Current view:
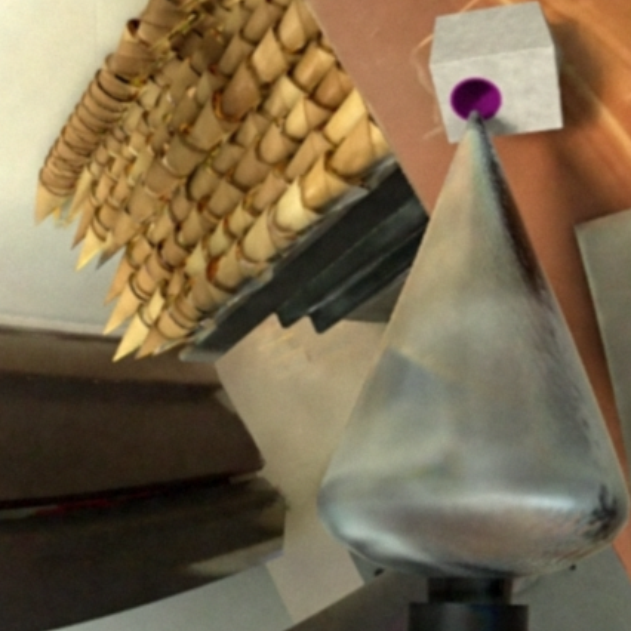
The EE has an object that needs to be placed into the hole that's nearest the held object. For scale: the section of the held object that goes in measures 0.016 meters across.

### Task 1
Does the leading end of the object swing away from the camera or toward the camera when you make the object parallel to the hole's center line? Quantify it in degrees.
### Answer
away, 5°

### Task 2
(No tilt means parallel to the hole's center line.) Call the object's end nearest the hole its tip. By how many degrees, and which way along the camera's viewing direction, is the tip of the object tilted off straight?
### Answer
5° toward the camera

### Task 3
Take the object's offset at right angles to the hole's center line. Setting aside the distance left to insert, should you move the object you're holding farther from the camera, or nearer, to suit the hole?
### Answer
Nearer

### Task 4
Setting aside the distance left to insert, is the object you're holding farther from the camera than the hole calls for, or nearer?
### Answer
Farther

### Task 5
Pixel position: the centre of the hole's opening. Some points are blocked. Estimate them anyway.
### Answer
(475, 100)

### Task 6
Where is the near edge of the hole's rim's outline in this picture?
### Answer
(475, 80)

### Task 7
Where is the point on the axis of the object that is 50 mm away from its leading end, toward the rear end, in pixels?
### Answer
(477, 208)

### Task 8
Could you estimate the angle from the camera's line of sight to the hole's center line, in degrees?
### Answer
29°

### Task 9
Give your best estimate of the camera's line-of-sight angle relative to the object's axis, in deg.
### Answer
36°

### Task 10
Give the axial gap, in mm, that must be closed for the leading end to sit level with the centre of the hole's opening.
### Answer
4.1 mm

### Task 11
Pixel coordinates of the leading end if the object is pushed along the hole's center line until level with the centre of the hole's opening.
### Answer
(475, 106)
